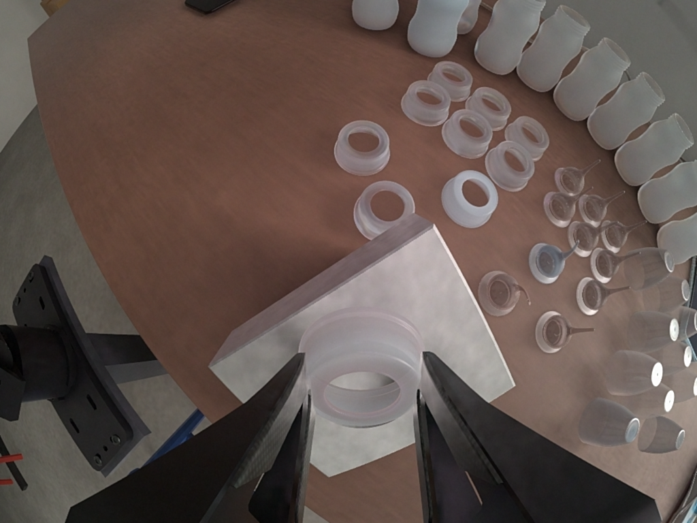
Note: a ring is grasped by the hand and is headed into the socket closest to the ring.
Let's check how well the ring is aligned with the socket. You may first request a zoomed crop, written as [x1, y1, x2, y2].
[160, 170, 480, 490]
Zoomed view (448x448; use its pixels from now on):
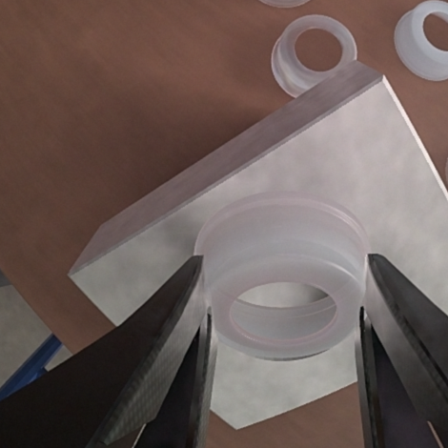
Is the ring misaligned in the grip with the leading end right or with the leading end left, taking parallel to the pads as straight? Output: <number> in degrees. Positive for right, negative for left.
0
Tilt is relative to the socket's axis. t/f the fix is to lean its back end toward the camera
true
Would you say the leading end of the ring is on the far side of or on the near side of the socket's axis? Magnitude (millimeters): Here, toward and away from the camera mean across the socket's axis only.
Near side, 20.9 mm
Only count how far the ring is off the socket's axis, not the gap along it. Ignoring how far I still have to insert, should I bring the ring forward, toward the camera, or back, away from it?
I should bring it back.
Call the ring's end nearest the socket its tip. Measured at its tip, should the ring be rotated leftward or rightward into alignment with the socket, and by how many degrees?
Leftward, 2°
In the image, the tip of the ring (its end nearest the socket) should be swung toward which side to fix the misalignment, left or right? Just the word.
left
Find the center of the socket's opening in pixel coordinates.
(285, 307)
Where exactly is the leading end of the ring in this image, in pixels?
(282, 258)
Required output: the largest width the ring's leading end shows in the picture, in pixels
175 px
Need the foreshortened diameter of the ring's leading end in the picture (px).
121 px
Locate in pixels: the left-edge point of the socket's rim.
(205, 311)
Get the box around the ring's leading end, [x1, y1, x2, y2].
[194, 189, 369, 310]
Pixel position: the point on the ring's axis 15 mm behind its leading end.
(283, 305)
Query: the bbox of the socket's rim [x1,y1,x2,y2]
[204, 239, 364, 361]
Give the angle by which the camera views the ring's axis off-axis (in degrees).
46°
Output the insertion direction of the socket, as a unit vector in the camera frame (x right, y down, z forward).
[-0.01, -0.26, 0.96]
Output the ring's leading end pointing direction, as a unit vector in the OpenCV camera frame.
[0.01, -0.48, 0.88]
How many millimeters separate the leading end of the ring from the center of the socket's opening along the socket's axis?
5.8 mm
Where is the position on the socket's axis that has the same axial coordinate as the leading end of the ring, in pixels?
(286, 320)
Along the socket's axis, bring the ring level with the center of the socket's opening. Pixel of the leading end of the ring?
(281, 247)
